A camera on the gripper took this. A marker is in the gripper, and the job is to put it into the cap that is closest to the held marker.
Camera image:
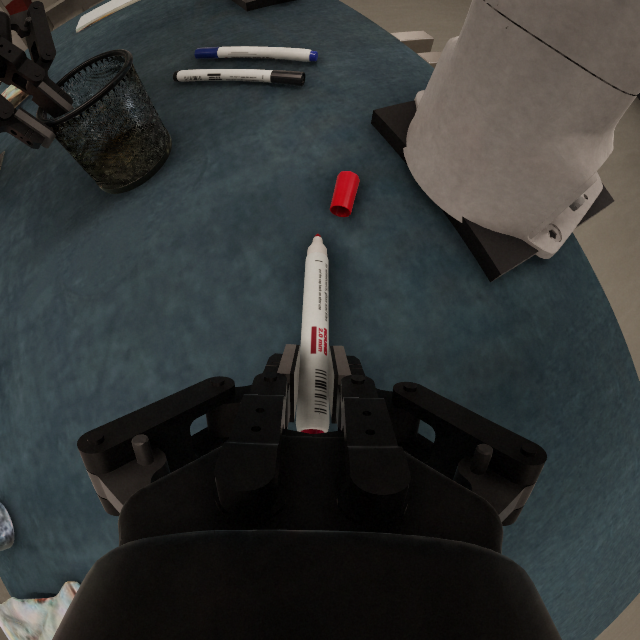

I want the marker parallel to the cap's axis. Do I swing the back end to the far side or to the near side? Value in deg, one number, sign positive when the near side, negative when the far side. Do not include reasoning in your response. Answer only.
-23
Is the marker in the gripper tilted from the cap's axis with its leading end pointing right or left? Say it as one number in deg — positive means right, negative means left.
-9
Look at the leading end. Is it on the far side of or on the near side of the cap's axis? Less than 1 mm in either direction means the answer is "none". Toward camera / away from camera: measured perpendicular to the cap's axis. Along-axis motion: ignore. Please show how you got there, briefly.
Leading end at (317, 234), cap at (340, 211)
Gap along the axis ≈ 19.0 mm
Pushed straight in, it lands at (323, 212)
Its miss has a component of 4.8 px to the far side
Scale that way ≈ 0.74 px/mm
Offset = 4.8 / 0.74 = 6.5 mm
So: Far side
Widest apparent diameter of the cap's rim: 19 px
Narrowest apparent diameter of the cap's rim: 10 px
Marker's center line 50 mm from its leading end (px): (316, 288)
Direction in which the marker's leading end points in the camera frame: [0.01, -0.82, 0.58]
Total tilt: 25 degrees
